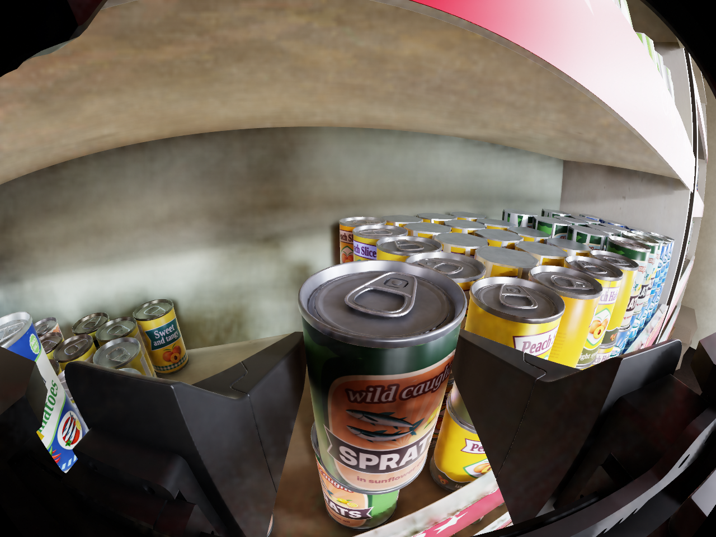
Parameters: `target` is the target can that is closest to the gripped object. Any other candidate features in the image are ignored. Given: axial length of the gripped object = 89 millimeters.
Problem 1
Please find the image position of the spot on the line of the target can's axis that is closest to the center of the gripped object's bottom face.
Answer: (361,429)

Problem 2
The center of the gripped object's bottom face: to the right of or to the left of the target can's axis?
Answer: Right

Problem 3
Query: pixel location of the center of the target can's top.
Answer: (361,431)

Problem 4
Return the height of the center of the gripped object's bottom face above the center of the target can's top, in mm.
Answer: 2 mm

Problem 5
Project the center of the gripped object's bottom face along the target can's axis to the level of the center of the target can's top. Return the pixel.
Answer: (373,450)

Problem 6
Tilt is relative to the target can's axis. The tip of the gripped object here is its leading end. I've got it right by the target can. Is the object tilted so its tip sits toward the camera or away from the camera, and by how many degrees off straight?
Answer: Tip away from the camera, 2.9°

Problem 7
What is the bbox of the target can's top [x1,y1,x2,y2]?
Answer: [310, 397, 411, 472]

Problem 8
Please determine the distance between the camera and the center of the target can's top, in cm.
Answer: 16.4 cm

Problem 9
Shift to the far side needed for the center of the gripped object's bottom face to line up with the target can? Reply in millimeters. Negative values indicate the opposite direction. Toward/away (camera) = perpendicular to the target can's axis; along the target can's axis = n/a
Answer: 13

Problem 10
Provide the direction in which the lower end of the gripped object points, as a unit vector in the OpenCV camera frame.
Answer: [0.00, 0.92, 0.38]

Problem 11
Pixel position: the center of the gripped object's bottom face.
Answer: (373,448)
